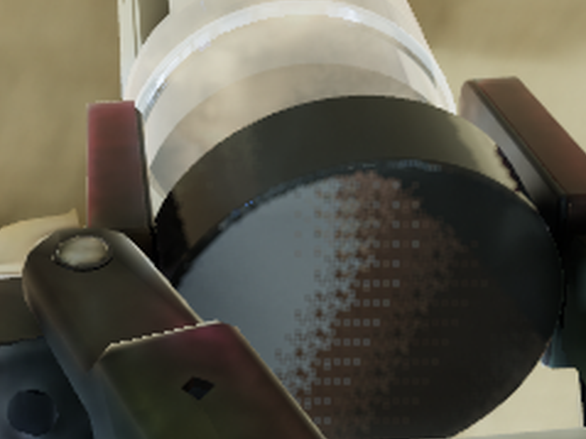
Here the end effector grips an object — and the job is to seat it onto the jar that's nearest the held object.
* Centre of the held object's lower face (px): (334, 258)
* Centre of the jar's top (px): (305, 209)
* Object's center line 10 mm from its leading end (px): (355, 316)
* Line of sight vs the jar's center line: 35°
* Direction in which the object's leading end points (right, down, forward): [-0.09, -0.58, 0.81]
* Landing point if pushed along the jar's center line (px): (324, 220)
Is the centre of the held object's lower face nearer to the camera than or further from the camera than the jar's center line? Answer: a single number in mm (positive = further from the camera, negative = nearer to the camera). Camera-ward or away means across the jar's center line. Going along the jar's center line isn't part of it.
+2.1
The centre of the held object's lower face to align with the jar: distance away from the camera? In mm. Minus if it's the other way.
-2.1
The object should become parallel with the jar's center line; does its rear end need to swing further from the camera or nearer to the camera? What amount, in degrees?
4° nearer
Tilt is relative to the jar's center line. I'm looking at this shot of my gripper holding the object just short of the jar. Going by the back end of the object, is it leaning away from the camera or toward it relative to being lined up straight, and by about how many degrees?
Away from the camera, 4°
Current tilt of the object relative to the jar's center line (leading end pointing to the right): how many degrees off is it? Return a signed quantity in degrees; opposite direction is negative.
-4
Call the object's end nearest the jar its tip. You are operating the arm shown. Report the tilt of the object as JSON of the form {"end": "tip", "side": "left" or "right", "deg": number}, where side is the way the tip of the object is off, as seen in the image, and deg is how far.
{"end": "tip", "side": "left", "deg": 4}
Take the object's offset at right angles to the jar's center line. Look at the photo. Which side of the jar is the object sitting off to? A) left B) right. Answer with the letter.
B
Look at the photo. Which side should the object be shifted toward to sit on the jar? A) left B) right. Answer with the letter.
A
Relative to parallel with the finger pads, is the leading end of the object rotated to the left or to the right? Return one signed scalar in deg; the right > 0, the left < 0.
-2
